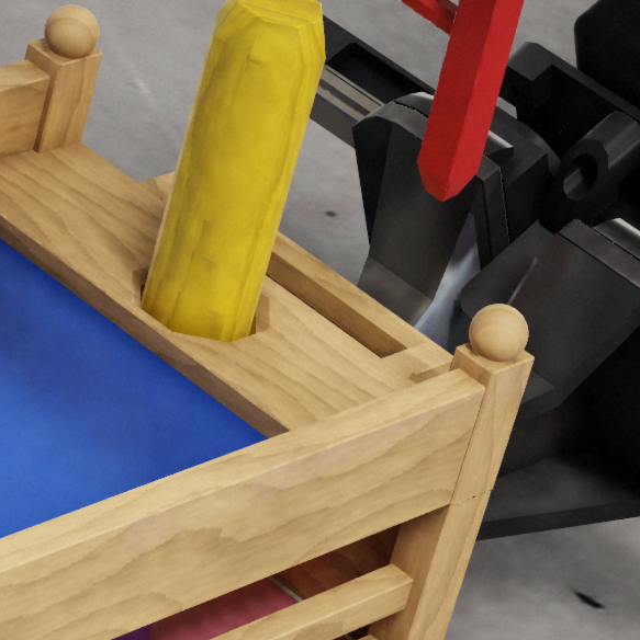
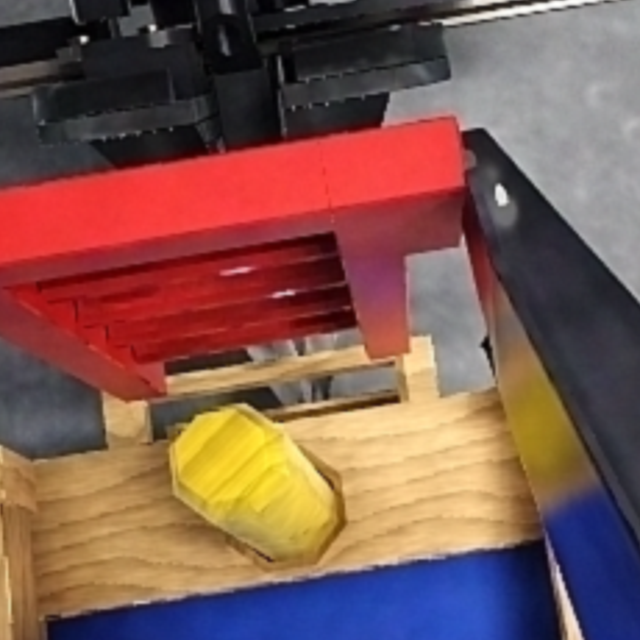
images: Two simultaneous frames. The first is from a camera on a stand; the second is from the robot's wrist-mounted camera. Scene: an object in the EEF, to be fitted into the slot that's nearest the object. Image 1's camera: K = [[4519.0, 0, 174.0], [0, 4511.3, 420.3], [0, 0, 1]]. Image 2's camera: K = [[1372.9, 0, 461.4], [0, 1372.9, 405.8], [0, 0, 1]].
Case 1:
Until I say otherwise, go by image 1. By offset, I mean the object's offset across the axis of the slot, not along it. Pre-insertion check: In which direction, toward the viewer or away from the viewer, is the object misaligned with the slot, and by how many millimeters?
Toward the viewer, 4.2 mm
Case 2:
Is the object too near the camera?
Yes
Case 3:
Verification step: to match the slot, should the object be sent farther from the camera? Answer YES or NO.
YES
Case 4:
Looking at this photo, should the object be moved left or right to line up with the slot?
It should be moved left.
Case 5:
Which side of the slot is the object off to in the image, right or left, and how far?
Right, 3.0 mm
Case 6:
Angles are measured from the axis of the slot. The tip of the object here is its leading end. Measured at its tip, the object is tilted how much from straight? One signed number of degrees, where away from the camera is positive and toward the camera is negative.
+7°
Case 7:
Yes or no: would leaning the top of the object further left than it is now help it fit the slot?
no
